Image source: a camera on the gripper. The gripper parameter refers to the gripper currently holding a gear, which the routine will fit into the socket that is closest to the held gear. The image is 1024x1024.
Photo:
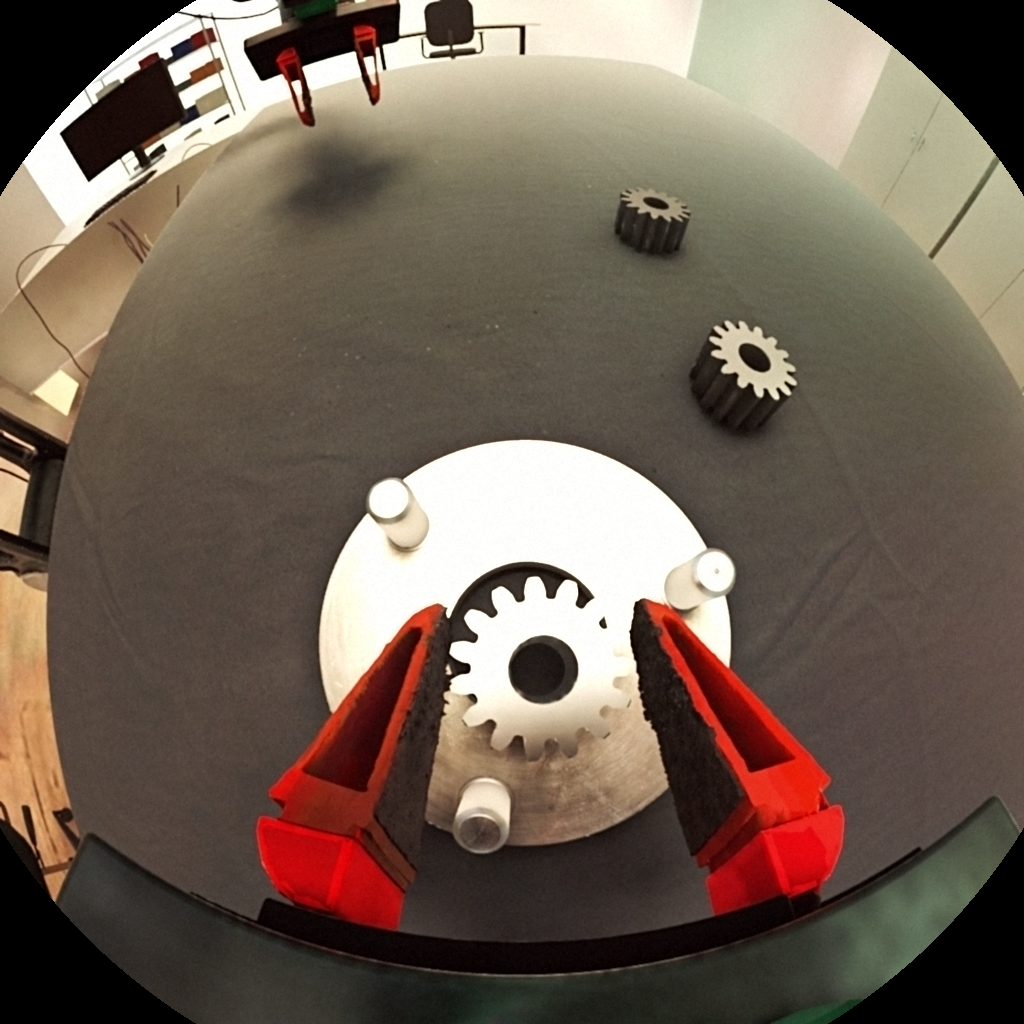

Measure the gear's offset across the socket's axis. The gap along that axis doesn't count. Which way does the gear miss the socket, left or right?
right
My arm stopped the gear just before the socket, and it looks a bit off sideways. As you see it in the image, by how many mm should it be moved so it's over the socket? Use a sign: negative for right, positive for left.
+2.4 mm
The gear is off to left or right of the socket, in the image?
Right
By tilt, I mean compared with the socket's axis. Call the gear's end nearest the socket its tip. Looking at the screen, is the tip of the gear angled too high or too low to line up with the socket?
Too low
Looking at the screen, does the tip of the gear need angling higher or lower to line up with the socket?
Higher
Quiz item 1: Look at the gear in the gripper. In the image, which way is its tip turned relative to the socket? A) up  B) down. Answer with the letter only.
B
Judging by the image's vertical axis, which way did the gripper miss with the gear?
Down
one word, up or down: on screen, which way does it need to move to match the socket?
up
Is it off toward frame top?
No
